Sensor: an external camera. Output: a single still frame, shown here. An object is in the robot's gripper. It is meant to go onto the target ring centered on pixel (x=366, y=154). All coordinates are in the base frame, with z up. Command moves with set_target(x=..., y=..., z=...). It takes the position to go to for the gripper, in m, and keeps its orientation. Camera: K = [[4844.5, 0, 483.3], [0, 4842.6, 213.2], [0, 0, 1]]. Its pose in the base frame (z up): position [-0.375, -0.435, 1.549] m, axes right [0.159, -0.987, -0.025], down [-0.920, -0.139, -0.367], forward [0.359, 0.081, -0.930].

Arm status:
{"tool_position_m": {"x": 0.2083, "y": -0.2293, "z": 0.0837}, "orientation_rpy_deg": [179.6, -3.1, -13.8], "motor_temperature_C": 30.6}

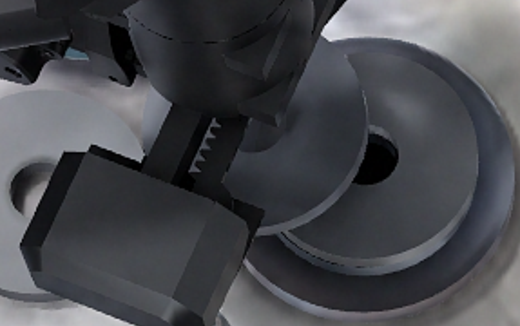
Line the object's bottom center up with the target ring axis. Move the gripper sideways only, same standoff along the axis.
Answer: set_target(x=0.2124, y=-0.2641, z=0.0837)
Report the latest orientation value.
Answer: [179.6, -3.1, -13.8]
